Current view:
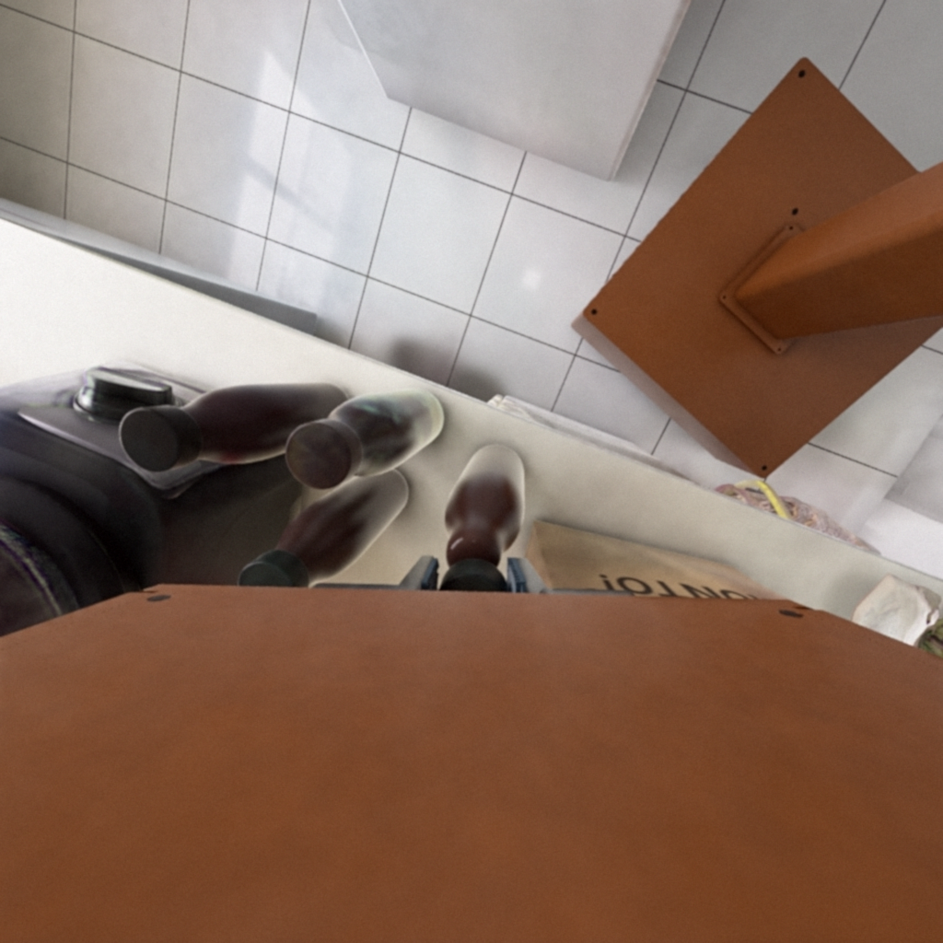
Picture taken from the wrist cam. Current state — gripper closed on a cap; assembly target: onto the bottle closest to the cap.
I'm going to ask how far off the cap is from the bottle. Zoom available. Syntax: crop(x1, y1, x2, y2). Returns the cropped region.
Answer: crop(400, 490, 560, 650)
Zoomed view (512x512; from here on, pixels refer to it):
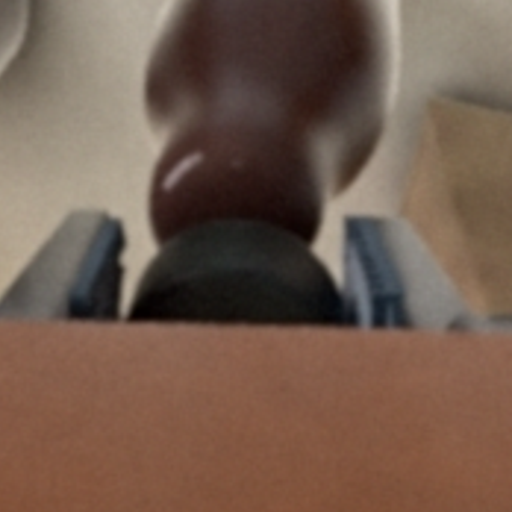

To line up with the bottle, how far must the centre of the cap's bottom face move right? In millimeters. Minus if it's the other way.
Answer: -4.4

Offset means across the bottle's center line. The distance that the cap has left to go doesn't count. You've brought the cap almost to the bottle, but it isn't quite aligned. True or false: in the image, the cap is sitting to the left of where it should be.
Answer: False

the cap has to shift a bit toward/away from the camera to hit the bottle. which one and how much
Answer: toward, 11.8 mm

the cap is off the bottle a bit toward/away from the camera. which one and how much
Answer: away, 11.8 mm

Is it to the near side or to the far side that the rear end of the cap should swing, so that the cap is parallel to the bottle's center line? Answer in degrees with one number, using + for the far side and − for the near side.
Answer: 1.1

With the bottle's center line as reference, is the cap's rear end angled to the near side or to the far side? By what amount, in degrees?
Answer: 1.1° to the near side

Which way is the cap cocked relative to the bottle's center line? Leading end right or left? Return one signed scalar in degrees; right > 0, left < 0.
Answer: -0.8
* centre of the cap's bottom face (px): [239, 317]
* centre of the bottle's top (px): [229, 228]
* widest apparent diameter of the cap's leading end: 217 px
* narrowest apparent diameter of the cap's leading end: 193 px
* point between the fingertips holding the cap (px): [235, 295]
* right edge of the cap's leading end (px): [345, 344]
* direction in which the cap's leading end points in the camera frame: [0.11, -0.23, 0.97]

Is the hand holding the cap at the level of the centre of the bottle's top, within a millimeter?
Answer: no
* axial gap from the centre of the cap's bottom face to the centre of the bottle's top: 3.2 mm
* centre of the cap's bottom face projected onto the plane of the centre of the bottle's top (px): [241, 306]
